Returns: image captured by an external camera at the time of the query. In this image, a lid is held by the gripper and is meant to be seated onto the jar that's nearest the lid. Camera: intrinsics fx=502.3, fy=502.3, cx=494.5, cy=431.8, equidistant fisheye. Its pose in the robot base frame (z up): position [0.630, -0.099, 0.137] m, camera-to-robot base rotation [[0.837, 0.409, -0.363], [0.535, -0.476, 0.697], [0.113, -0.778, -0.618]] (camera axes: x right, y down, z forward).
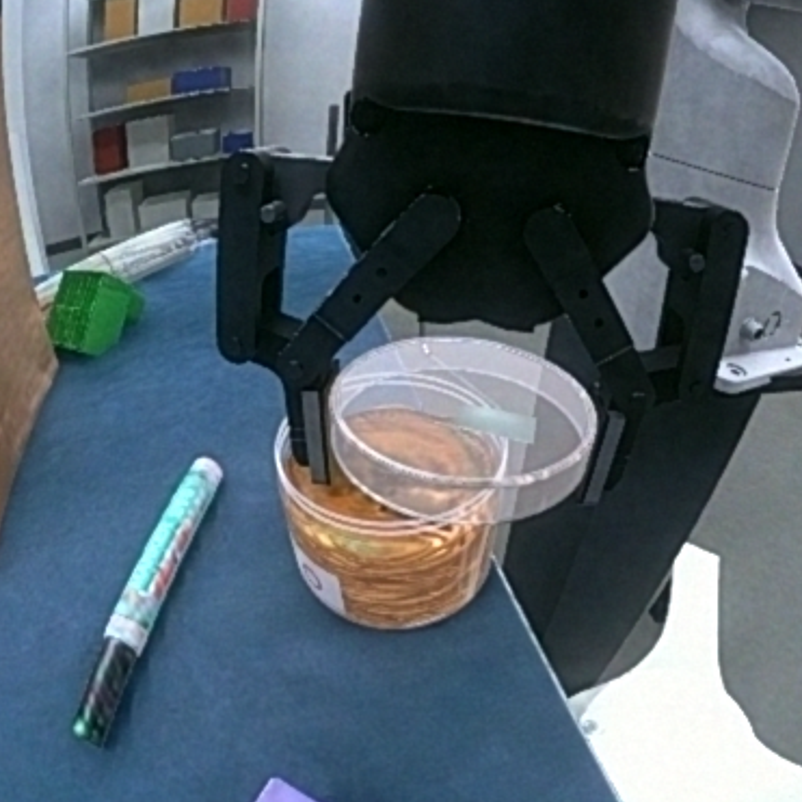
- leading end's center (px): [460, 432]
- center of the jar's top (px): [391, 434]
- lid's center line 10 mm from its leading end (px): [463, 406]
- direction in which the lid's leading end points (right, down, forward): [-0.13, 0.81, 0.58]
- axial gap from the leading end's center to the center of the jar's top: 7.3 mm
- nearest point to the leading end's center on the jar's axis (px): [390, 417]
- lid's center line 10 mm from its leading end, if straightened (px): [463, 407]
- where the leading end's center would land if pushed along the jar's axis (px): [459, 449]
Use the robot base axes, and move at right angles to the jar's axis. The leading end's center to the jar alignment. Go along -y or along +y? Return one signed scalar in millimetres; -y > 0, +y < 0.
+9.0
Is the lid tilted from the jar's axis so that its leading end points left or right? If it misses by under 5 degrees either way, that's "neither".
neither
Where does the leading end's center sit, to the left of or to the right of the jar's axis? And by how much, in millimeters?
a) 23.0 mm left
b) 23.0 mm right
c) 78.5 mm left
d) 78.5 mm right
b
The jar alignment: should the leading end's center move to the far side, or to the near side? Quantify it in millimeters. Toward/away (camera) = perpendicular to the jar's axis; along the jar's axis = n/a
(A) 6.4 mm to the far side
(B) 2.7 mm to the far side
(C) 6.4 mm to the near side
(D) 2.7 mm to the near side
A
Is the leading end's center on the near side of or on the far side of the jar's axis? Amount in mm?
6.4 mm to the near side
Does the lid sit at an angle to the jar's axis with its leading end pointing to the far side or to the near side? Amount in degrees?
3 degrees to the near side
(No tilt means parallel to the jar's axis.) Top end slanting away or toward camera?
away
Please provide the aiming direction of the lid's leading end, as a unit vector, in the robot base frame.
[0.01, -0.05, -1.00]
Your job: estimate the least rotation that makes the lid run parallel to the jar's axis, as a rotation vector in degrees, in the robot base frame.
[3, 1, 0]
